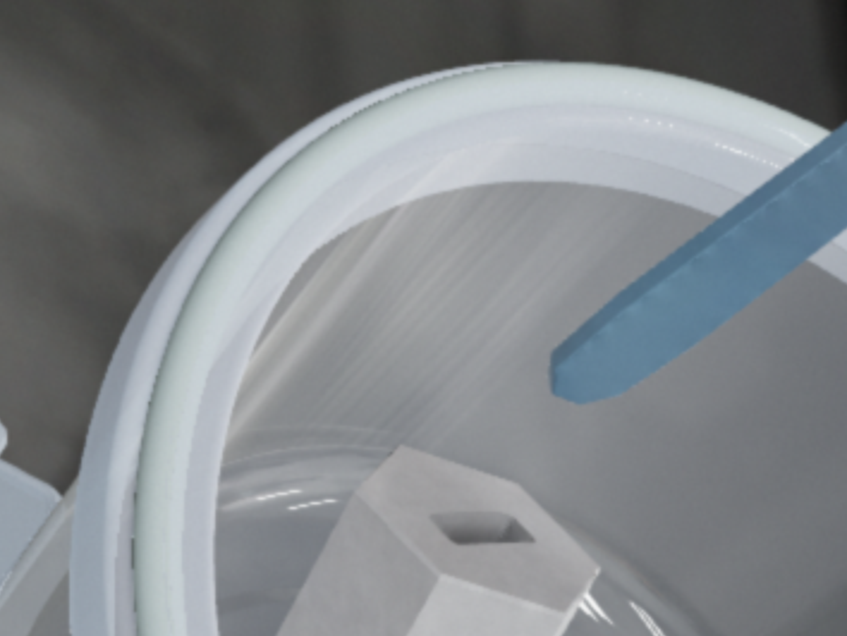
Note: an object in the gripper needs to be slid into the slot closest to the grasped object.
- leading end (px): (561, 391)
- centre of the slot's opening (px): (481, 527)
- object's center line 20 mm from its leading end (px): (704, 276)
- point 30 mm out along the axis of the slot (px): (617, 284)
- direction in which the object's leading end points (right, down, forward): [-0.70, 0.50, 0.51]
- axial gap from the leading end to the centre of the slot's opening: 17.3 mm
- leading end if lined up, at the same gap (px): (558, 389)
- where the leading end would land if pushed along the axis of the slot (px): (484, 529)
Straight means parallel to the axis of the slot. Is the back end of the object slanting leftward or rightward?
It slants rightward.
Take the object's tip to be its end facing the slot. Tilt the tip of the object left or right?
Right
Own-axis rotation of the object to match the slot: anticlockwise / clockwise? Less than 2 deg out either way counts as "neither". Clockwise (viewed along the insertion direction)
anticlockwise
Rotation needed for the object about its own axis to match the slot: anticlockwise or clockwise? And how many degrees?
16 deg anticlockwise
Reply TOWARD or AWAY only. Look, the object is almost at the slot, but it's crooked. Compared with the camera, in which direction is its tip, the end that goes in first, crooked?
AWAY
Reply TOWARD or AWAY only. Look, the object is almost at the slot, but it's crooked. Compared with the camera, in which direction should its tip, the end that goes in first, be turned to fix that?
TOWARD
